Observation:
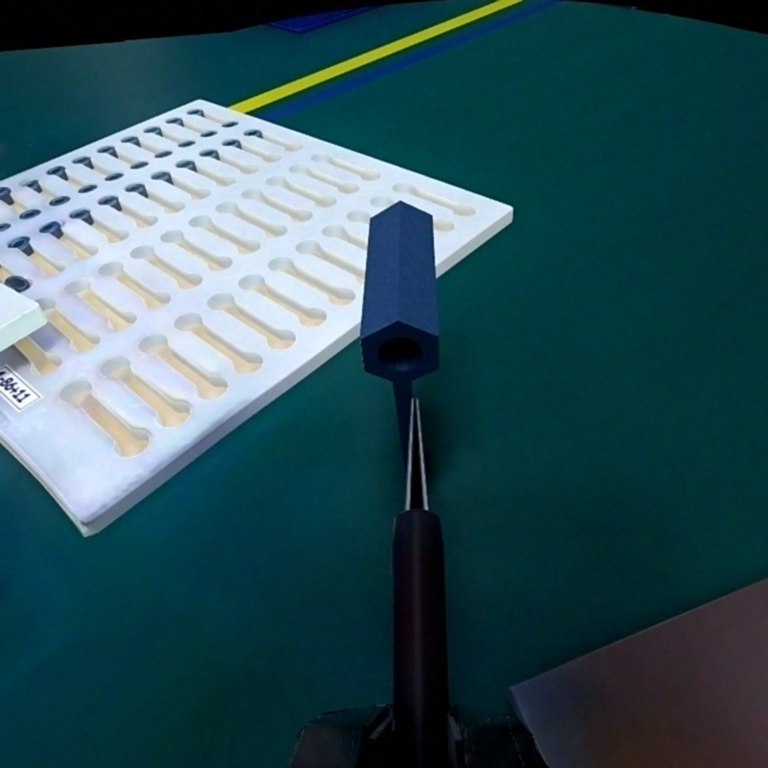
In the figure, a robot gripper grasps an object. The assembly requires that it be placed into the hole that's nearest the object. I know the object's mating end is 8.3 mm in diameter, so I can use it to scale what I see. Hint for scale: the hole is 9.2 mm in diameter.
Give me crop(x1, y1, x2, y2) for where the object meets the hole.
crop(260, 270, 550, 560)
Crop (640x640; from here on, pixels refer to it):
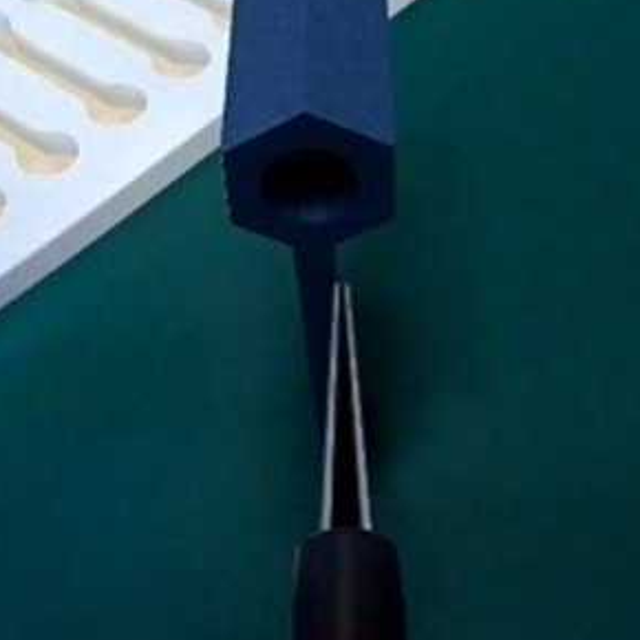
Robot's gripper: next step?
Tilt the object's rear end 18° to the near side, pivoting on its leading end. Shift the object 3.0 mm left and 0.7 mm to the far side. Then push it straight in.
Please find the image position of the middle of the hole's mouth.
(309, 186)
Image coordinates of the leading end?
(342, 284)
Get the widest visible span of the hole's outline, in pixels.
99 px
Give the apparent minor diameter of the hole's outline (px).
73 px
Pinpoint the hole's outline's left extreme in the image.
(260, 186)
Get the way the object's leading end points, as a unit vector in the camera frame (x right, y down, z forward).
[0.01, -0.89, 0.45]
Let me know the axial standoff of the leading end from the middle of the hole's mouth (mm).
13.2 mm
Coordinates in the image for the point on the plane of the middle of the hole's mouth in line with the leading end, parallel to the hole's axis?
(341, 181)
